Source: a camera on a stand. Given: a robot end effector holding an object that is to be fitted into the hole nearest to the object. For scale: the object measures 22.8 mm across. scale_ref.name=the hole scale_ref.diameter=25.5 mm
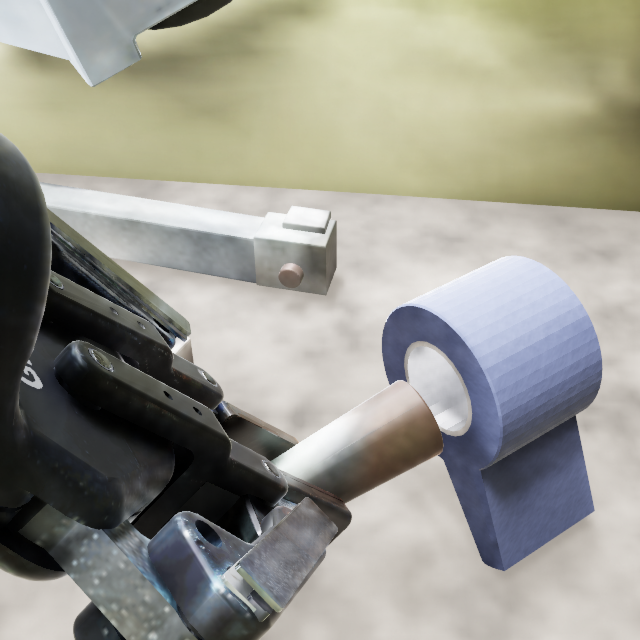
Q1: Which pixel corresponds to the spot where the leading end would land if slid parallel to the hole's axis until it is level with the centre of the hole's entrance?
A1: (443, 403)
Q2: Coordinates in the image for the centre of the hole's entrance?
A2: (436, 388)
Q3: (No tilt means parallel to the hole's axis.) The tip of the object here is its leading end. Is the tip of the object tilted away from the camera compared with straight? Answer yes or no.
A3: no
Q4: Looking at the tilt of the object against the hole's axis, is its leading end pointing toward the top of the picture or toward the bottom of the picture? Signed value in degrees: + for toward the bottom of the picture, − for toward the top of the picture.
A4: -2
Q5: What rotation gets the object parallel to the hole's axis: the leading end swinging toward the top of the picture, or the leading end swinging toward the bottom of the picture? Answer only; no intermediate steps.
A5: Down
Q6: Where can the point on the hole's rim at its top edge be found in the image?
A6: (414, 348)
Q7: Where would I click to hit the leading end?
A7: (420, 416)
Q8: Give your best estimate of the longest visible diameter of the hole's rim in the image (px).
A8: 94 px
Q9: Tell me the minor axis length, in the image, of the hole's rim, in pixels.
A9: 47 px
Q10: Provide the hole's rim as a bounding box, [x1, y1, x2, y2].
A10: [407, 346, 468, 431]
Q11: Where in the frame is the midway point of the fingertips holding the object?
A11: (299, 504)
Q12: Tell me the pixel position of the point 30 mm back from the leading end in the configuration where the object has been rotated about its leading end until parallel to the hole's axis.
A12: (330, 464)
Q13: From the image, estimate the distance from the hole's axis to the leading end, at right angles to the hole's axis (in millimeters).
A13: 4 mm
